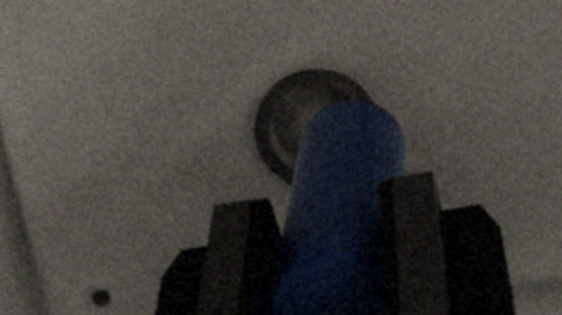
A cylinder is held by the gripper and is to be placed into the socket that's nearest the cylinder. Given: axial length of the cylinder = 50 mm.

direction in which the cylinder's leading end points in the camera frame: [0.14, -0.38, 0.91]
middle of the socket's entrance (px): (317, 130)
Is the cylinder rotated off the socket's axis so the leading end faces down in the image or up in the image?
up
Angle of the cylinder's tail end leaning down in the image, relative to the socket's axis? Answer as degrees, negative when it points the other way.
8.1
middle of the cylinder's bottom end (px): (353, 146)
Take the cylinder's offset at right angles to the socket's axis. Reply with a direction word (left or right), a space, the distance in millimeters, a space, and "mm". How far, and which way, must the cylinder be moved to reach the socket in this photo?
left 7 mm
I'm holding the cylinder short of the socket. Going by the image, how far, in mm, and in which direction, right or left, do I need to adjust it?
7 mm, left
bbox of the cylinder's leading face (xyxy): [300, 97, 405, 193]
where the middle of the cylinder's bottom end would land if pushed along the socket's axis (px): (356, 106)
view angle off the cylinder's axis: 23.4°
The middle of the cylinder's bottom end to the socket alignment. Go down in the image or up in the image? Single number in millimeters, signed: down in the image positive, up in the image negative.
4
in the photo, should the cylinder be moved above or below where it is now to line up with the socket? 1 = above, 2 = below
2
